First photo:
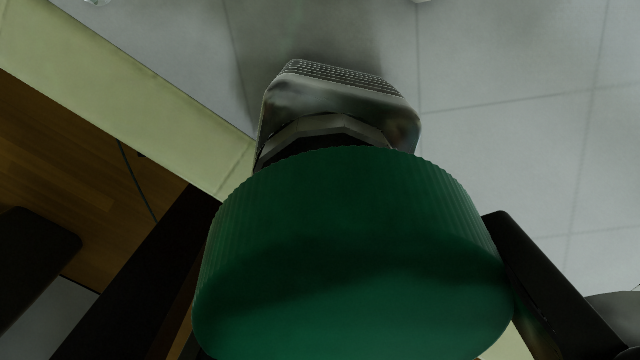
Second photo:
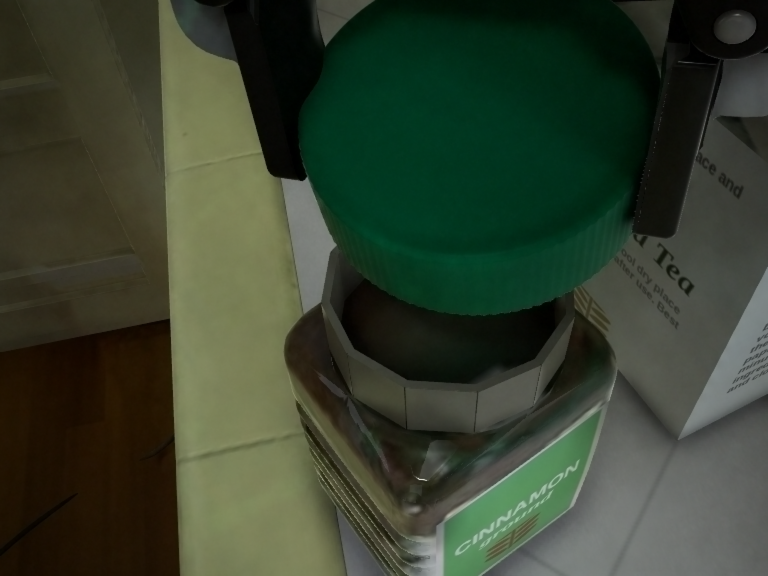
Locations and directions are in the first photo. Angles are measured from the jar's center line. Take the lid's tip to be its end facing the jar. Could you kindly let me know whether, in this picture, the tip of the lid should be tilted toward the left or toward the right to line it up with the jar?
The tip should be tilted toward the right.
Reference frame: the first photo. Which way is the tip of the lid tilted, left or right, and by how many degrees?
Left, 1.6 degrees
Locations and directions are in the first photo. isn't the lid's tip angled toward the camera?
yes
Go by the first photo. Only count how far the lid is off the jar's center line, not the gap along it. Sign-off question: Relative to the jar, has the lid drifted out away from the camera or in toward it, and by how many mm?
In toward the camera, 6.0 mm
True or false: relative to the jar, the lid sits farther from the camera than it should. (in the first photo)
False
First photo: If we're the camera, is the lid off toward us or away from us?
toward us
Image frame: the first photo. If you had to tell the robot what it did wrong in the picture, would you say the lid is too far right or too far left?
I'd say it's too far right.
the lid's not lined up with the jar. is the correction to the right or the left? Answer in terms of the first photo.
to the left
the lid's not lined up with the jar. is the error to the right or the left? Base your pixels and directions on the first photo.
to the right
